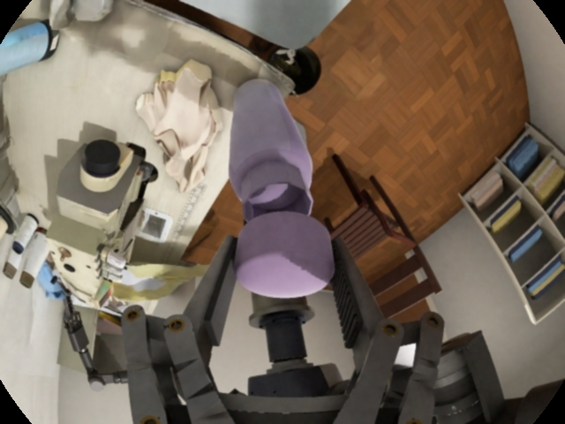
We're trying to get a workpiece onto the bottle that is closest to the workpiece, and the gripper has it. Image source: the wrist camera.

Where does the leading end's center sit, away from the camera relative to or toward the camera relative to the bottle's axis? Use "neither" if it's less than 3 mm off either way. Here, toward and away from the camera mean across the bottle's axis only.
neither

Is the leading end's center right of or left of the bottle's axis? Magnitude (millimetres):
0.0 mm

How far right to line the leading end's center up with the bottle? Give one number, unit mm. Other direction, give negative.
0.0

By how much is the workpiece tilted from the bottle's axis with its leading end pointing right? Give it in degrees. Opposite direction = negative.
9

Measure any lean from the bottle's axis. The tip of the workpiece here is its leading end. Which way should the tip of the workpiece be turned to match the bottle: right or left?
Left

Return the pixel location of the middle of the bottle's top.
(278, 209)

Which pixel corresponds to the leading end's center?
(284, 241)

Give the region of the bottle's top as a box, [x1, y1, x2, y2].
[242, 181, 312, 232]

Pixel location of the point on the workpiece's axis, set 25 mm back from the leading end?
(284, 278)

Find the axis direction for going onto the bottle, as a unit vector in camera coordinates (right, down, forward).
[-0.15, -0.72, 0.68]

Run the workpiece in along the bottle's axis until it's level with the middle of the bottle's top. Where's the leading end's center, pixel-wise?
(278, 210)
